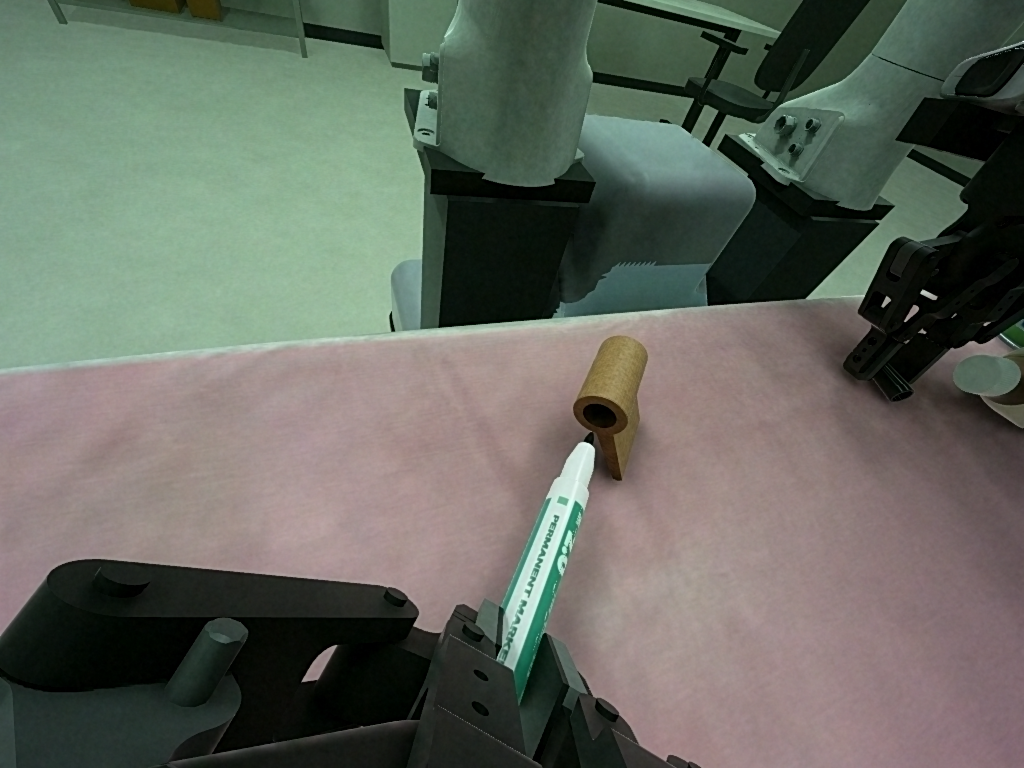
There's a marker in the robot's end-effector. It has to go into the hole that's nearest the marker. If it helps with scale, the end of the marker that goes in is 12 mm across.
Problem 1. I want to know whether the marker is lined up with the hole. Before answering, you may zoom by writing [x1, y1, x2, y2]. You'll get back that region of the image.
[530, 370, 660, 500]
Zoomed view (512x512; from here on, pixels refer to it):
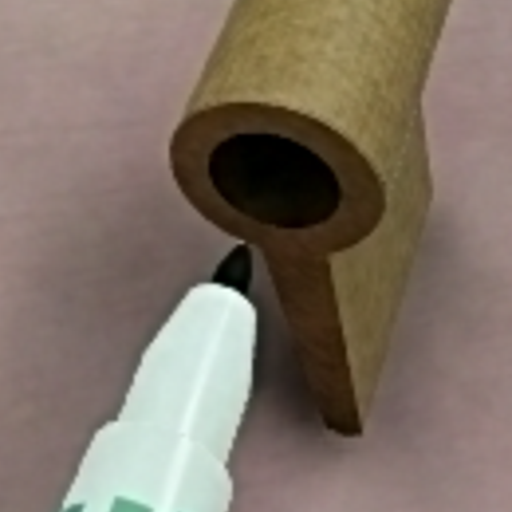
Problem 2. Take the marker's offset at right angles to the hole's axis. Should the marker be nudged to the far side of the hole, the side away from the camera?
No
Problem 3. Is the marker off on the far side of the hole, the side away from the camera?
Yes
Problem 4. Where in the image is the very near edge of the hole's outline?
(290, 139)
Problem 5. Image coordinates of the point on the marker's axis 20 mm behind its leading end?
(193, 382)
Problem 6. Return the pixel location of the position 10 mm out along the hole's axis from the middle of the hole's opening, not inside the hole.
(250, 242)
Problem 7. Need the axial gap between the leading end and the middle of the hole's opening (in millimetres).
9.0
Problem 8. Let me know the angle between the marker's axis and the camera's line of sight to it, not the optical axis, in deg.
51
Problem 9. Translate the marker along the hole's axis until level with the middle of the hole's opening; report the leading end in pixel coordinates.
(264, 195)
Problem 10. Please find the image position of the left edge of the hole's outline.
(209, 156)
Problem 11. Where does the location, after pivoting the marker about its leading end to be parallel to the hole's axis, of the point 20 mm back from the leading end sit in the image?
(191, 383)
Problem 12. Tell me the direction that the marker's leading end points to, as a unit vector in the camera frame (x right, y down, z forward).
[0.41, -0.65, 0.65]
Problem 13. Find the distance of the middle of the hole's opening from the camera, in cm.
19.0 cm
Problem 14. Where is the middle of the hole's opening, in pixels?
(273, 181)
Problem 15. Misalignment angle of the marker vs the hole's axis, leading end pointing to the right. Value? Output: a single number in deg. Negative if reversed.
-1
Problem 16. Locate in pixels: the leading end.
(243, 249)
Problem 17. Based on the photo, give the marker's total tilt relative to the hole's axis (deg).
1
